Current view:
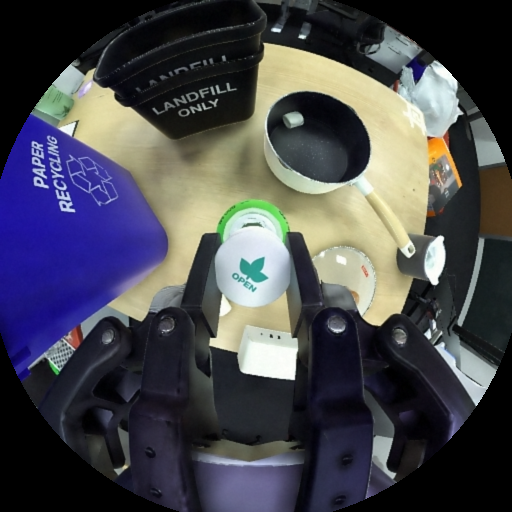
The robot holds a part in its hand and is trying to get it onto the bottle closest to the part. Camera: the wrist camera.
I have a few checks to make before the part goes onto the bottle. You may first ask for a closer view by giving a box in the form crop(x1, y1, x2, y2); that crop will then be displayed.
crop(200, 200, 340, 340)
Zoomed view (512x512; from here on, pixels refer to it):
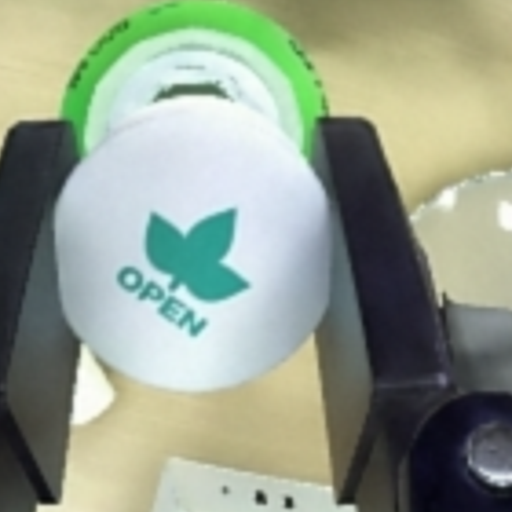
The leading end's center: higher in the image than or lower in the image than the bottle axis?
Lower
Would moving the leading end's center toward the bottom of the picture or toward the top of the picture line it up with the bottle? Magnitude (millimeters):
Up, 7.7 mm
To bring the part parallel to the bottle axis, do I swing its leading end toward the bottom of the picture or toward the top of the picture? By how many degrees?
Down, 4°
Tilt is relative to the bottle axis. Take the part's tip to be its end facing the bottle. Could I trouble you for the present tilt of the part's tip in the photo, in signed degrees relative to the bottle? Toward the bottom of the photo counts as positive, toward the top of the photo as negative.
-4°
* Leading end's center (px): [196, 212]
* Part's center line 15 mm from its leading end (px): [193, 244]
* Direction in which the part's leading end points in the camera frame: [0.01, -0.21, 0.98]
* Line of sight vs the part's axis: 13°
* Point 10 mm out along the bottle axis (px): [191, 148]
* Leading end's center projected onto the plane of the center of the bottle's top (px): [197, 194]
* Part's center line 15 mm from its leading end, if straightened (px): [195, 234]
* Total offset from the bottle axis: 7.7 mm
